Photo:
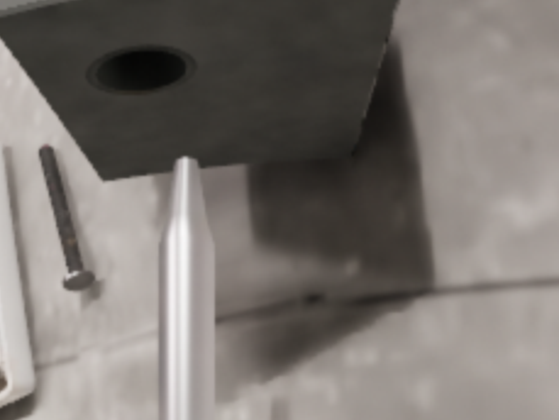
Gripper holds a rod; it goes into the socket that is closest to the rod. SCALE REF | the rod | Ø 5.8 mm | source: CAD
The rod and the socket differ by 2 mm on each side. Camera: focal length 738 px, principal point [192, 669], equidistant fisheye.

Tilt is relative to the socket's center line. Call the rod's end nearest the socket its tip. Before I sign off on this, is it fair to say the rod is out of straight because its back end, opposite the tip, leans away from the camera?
No
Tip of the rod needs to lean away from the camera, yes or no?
No
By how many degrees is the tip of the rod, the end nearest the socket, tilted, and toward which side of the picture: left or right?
5° to the right
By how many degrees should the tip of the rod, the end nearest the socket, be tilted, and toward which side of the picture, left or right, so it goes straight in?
5° to the left
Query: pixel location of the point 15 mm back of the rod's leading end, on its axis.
[186, 290]
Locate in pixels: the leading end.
[186, 162]
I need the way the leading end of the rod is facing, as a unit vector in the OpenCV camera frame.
[0.00, -0.97, -0.26]
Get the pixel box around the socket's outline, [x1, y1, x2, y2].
[96, 50, 186, 90]
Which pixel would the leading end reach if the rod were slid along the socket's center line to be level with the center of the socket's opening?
[175, 68]
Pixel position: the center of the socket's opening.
[141, 71]
